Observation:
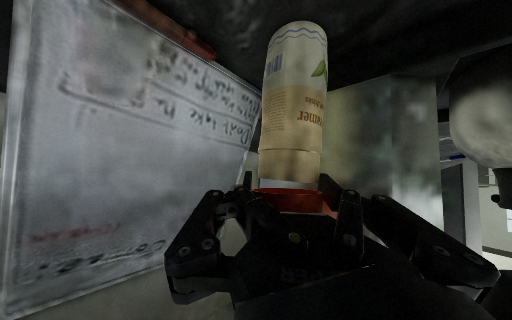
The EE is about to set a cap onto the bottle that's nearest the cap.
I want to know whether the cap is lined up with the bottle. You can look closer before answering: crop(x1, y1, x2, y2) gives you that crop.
crop(220, 140, 370, 290)
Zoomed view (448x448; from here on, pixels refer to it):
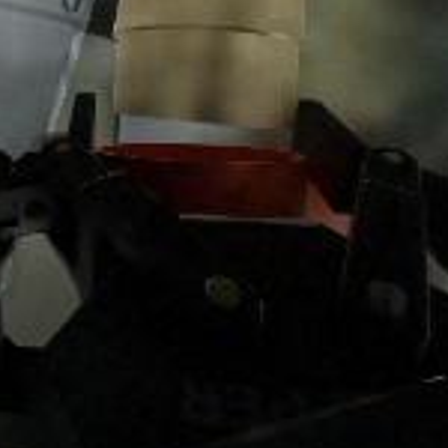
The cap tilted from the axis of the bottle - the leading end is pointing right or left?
Left
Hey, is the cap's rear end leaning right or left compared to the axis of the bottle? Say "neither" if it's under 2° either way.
Right
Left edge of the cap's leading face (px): (93, 146)
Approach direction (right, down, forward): [0.08, -0.99, 0.09]
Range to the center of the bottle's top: 17.8 cm
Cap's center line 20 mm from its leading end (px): (195, 207)
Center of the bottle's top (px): (198, 120)
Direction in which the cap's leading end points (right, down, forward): [0.02, -0.99, 0.11]
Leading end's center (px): (195, 150)
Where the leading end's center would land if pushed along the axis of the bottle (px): (197, 120)
